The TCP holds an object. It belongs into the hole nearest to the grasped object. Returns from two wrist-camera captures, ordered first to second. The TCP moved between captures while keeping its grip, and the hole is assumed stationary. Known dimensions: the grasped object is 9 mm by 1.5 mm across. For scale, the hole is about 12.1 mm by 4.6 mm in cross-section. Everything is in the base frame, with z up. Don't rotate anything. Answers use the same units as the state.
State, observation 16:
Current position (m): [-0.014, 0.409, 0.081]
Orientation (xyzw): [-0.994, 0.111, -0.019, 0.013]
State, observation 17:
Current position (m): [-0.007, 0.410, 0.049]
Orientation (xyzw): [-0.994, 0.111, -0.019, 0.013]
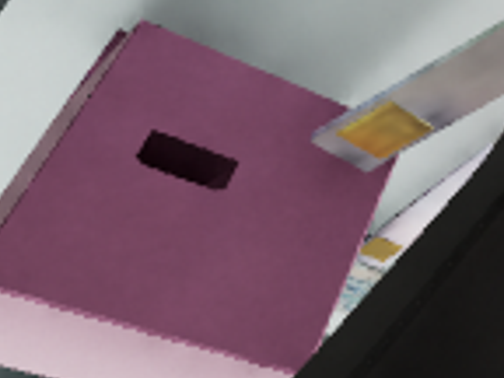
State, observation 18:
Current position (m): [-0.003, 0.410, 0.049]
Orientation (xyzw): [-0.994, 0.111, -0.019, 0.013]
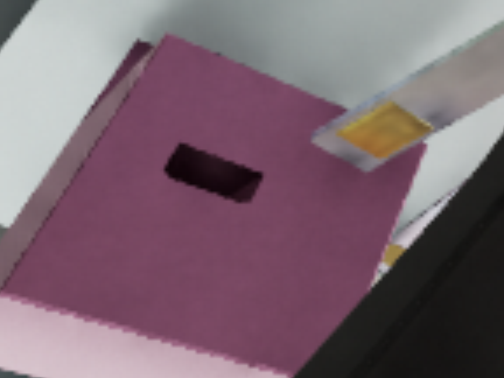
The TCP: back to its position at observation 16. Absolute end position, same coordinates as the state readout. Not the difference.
[-0.014, 0.409, 0.081]
